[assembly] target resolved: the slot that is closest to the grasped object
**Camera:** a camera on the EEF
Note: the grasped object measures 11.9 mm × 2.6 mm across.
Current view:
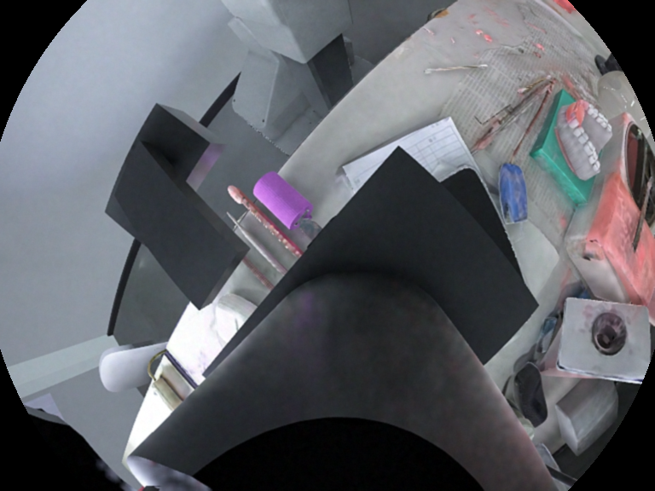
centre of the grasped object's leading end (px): (301,220)
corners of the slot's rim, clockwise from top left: (306,210), (309,210), (296,225), (294,224)
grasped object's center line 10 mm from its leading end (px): (311,229)
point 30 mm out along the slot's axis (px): (331,245)
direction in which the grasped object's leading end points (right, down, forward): [-0.72, -0.68, 0.14]
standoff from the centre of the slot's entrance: 2.5 mm
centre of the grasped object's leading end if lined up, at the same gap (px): (304,219)
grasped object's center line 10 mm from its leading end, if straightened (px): (311,229)
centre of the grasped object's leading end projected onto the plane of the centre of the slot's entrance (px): (298,217)
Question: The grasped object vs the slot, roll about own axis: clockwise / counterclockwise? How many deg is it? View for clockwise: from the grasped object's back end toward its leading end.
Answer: Unclear from this view: somewhere between 26 degrees clockwise and 3 degrees counterclockwise. A closer look or another angle would help.
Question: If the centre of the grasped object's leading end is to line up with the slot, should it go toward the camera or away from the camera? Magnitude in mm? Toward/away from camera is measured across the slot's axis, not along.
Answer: Hard to tell from this view: probably between 2.0 mm away and 14.0 mm away. I'd look again from closer, or from another side.
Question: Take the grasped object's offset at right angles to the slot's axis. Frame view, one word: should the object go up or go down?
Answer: up
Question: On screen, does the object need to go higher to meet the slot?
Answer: Yes
